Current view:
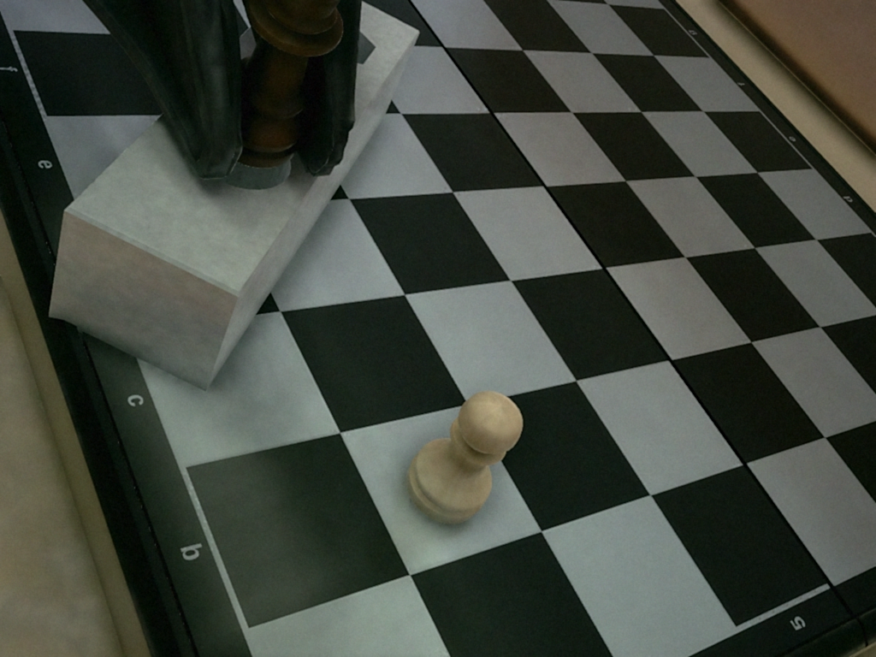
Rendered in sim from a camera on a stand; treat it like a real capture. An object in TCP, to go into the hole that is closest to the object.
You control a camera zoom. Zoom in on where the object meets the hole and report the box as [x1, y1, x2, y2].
[100, 0, 450, 350]
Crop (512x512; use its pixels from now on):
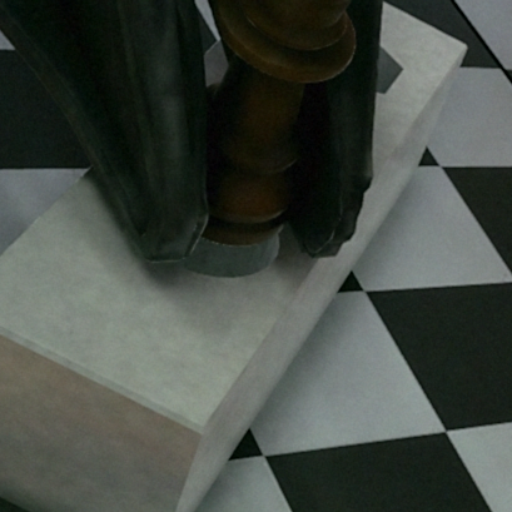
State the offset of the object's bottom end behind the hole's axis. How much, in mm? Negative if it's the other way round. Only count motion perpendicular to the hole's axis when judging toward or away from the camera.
0
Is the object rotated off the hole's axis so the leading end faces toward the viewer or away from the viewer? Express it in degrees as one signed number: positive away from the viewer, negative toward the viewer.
8.9
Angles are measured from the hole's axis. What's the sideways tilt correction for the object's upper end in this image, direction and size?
Left, 1.9°
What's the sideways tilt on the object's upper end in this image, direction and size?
Right, 1.9°
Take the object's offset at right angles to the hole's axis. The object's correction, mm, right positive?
-1 mm
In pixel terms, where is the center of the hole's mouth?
[207, 226]
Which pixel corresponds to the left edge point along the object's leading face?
[157, 174]
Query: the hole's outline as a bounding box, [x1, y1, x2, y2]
[133, 178, 279, 277]
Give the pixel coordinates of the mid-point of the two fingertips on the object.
[281, 195]
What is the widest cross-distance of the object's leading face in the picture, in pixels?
137 px
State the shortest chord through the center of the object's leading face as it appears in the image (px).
95 px
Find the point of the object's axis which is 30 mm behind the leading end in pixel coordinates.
[286, 25]
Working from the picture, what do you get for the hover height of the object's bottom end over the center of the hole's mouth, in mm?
5 mm
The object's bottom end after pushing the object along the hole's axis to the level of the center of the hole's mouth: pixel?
[213, 229]
